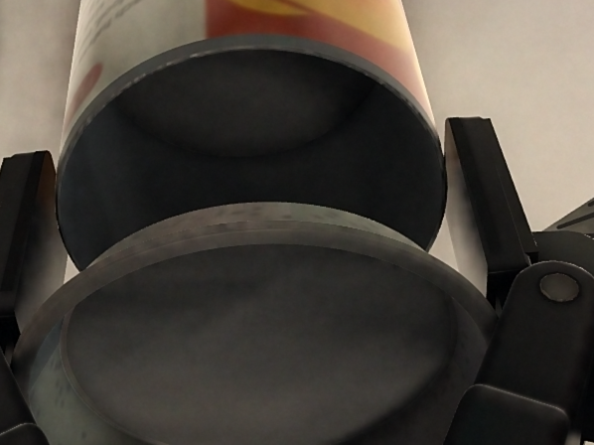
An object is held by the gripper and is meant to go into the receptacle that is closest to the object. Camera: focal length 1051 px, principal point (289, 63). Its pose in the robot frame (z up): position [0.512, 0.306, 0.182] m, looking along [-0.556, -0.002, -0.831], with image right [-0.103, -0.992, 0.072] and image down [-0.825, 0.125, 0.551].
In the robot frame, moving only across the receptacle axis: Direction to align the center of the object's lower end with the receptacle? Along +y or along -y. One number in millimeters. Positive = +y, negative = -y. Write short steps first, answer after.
Move right ≈ 0.3 mm, along [-0.07, -1.00, 0.00]
Move to the far side ≈ -1.2 mm, along [-1.00, 0.07, 0.00]
y: 0.3 × -1.0 + -1.2 × 0.07 = -0.4 mm
Answer: -0.4
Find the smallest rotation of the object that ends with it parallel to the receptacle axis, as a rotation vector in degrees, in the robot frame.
[1, 5, 0]
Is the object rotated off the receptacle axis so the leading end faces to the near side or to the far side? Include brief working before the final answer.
If it were straight, the object would be seen about 48° from end-on
It's seen about 53° from end-on
Its back end leans 53 - 48 = 5° to the far side, so its leading end points to the near side
Answer: near side
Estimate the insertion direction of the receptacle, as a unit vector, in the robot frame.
[0.00, 0.00, -1.00]
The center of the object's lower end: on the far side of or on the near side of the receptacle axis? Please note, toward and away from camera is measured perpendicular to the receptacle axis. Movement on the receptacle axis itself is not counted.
far side
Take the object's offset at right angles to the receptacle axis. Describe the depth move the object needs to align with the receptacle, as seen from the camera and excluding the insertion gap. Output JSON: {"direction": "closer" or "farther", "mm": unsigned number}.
{"direction": "closer", "mm": 1.2}
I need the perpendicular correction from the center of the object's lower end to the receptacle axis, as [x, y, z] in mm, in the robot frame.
[1.2, -0.4, 0.0]
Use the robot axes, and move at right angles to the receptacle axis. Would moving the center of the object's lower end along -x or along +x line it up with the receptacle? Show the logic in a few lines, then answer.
Move right ≈ 0.3 mm, along [-0.07, -1.00, 0.00]
Move to the far side ≈ -1.2 mm, along [-1.00, 0.07, 0.00]
x: 0.3 × -0.07 + -1.2 × -1.0 = 1.2 mm
Answer: +x
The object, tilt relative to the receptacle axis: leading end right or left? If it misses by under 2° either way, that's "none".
none
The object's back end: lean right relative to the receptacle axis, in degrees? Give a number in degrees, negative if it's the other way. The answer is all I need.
-1
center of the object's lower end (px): (260, 342)
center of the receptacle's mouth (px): (253, 210)
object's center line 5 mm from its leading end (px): (261, 373)
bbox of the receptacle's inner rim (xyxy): [61, 49, 442, 341]
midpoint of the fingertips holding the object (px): (252, 152)
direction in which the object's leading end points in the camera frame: [-0.05, -0.62, 0.78]
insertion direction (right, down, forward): [-0.07, -0.55, 0.83]
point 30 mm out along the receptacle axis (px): (263, 357)
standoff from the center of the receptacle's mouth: 26.3 mm
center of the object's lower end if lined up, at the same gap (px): (262, 336)
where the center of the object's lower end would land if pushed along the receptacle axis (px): (252, 215)
